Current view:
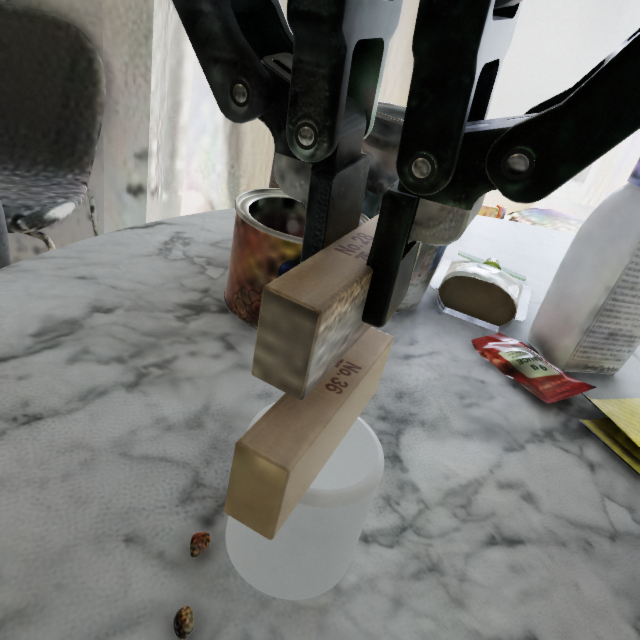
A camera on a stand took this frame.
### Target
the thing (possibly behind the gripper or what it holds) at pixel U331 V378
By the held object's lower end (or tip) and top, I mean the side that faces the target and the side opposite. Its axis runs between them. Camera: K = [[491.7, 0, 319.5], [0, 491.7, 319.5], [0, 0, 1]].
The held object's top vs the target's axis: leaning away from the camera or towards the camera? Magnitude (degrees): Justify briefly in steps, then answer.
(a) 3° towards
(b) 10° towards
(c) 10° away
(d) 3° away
If it were straight, the held object would be seen about 61° from end-on
It's seen about 58° from end-on
Its top leans 61 - 58 = 3° towards the camera, so its lower end points away from the camera
Final answer: a
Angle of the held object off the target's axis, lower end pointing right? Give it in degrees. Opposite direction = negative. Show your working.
Lower end at [344, 323]
20 mm back along its center line: [359, 262]
If it were straight, that would be at [361, 261]
The difference has a component of 1.4 px left
At about 3.68 px/mm, that's 1.4 / 3.68 = 0.4 mm
Its top leans asin(0.4 / 20) = 1° that way, so its lower end points right
Final answer: 1
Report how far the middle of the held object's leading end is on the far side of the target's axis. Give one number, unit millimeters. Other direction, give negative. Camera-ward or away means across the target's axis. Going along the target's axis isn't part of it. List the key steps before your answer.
Lower end at [344, 323], target at [331, 378]
Gap along the axis ≈ 12.1 mm
Pushed straight on, it lands at [334, 356]
Its miss has a component of 21.8 px away from the camera
Scale that way ≈ 1.92 px/mm
Offset = 21.8 / 1.92 = 11.4 mm
Final answer: 11.4
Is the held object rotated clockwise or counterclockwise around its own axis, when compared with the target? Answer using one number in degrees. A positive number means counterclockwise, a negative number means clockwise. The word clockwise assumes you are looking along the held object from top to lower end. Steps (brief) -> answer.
Across its lower end, its midline runs from [322, 313] to [366, 333]
Matched to the target, that would run from [322, 313] to [366, 332]
So it's rolled about 1° clockwise
Final answer: -1
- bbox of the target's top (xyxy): [231, 319, 397, 473]
